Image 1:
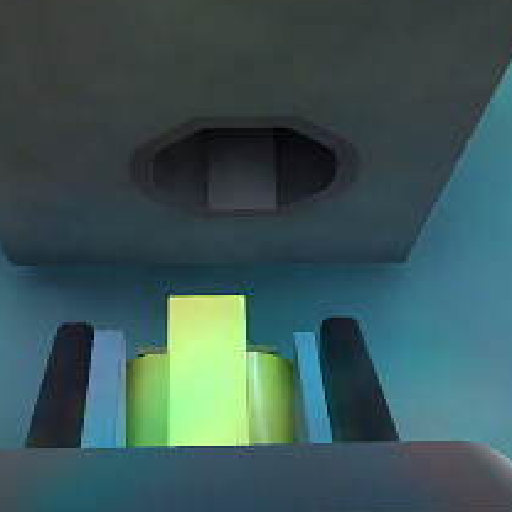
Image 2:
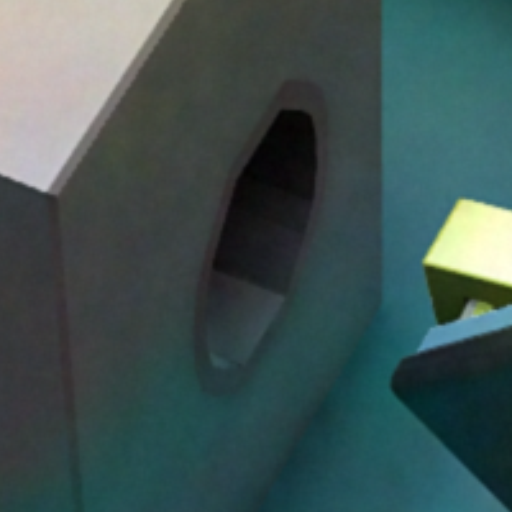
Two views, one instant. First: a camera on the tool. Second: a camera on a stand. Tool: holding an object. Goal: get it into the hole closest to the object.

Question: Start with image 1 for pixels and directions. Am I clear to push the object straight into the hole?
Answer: Not yet. Swing the object's back end 10° away from the camera, pivoting on its leading end. Shift the object 4.3 mm right and 6.3 mm away from the camera. Then guide it straight in.
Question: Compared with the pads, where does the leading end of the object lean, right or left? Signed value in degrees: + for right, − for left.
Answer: 1
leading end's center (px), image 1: (208, 340)
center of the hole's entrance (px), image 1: (243, 172)
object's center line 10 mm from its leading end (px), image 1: (209, 426)
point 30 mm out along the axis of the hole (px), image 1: (246, 418)
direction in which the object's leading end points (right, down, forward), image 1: [0.00, -0.91, 0.42]
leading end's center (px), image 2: (460, 320)
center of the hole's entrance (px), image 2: (262, 240)
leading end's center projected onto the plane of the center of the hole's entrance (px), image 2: (239, 233)
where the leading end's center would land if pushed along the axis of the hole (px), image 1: (207, 154)
